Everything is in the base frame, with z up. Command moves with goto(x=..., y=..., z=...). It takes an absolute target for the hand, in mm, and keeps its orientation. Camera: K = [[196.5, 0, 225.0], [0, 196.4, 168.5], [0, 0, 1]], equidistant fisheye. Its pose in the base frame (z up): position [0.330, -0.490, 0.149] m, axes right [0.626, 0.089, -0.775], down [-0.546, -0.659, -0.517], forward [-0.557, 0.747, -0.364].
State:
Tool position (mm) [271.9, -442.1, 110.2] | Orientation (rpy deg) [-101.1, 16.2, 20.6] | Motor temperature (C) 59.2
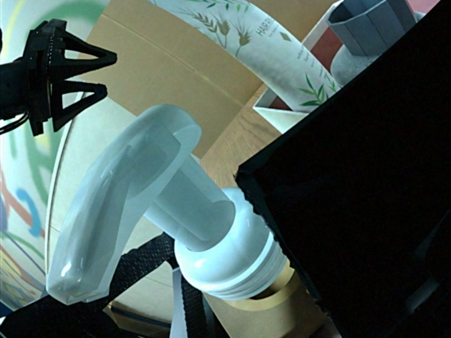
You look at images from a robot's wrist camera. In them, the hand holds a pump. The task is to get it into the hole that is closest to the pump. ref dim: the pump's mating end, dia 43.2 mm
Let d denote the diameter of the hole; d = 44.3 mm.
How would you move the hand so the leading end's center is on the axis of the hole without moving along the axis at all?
goto(x=269.8, y=-440.0, z=111.5)
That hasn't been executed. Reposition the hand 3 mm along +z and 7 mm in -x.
goto(x=264.9, y=-442.1, z=113.2)
